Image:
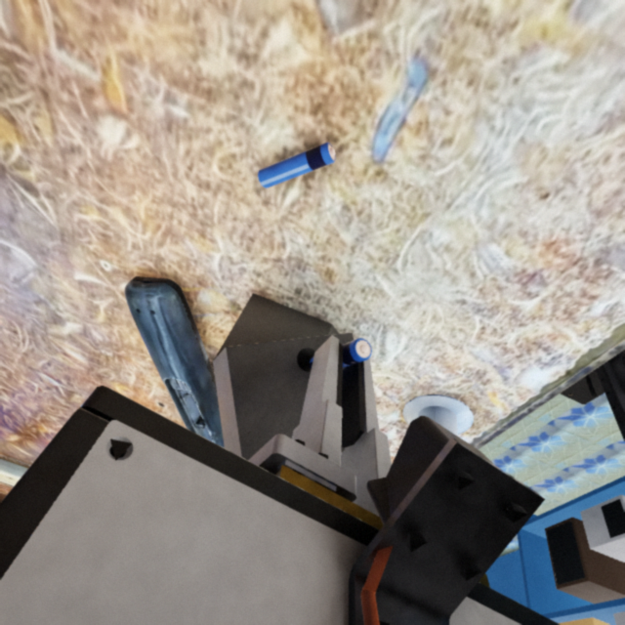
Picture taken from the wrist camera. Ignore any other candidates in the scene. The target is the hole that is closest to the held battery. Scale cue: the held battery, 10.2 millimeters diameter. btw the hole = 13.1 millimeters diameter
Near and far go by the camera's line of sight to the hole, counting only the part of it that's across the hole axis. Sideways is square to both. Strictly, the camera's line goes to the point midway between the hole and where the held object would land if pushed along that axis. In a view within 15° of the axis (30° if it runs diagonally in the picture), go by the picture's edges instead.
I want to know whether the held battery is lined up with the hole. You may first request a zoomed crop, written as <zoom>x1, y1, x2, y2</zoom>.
<zoom>260, 310, 360, 410</zoom>
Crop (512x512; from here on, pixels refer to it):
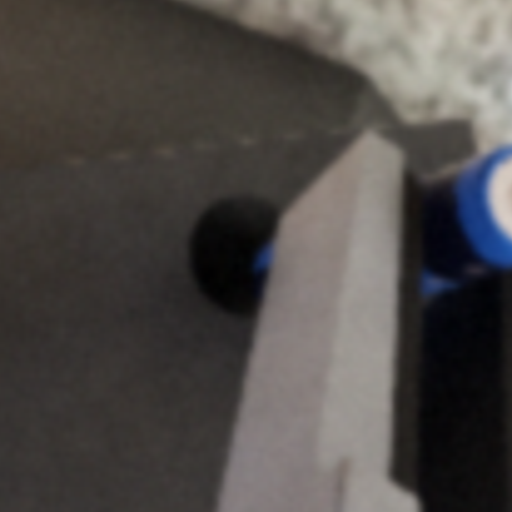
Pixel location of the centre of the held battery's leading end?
(291,285)
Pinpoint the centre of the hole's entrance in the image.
(247,255)
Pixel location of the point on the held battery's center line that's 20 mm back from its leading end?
(393,248)
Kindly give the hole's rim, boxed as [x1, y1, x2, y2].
[189, 195, 303, 317]
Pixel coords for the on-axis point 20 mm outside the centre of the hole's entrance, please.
(327,214)
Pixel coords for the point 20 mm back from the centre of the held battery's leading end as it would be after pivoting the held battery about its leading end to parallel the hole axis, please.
(377,245)
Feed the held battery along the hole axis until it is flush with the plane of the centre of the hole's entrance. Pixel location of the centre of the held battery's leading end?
(276,292)
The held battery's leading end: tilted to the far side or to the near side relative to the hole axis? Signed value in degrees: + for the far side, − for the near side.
-4.4
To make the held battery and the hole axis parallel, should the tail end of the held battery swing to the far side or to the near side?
near side
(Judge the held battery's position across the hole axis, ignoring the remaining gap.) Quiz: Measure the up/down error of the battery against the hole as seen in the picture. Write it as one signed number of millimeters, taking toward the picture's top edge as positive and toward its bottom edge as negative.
-5 mm
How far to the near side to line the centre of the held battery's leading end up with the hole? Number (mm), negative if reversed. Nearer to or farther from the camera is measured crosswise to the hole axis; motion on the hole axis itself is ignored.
1
